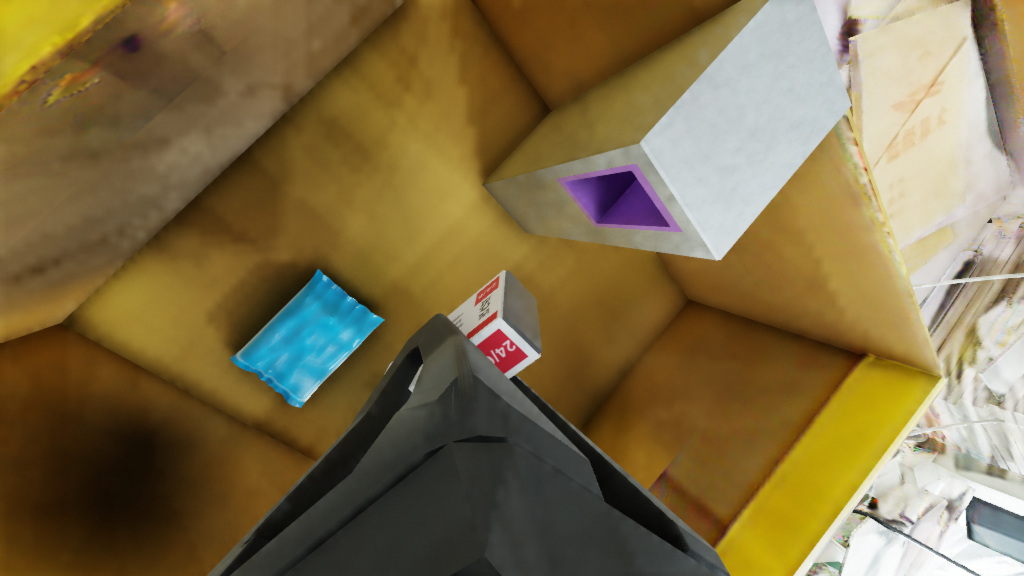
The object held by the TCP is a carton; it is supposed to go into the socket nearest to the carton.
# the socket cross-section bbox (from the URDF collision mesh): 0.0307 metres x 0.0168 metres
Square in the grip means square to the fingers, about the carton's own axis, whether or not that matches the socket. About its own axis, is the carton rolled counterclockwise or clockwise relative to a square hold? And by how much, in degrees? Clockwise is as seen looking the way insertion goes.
Counterclockwise, 8 deg
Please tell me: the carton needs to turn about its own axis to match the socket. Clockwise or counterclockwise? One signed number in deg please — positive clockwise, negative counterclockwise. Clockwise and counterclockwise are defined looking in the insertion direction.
+4
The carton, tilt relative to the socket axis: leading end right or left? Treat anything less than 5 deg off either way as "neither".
Right
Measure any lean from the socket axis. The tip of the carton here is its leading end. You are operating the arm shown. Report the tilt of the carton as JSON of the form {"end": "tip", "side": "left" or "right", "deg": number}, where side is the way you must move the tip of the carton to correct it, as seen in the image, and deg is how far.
{"end": "tip", "side": "left", "deg": 10}
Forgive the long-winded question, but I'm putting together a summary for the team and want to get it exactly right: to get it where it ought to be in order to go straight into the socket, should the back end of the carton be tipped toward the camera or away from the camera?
Toward
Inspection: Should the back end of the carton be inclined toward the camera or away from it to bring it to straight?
The back end should be inclined 22° toward the camera.
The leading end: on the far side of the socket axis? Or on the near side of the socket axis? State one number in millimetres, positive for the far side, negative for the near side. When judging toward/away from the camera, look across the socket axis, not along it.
+7
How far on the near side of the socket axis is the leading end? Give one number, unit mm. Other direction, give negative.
-7
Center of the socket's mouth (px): (610, 201)
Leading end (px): (523, 306)
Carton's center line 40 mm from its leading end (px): (422, 383)
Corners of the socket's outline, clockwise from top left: (563, 181), (631, 170), (670, 227), (596, 223)
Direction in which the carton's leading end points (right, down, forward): [0.75, -0.60, -0.29]
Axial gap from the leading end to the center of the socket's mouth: 35 mm
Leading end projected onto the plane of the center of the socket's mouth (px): (607, 213)
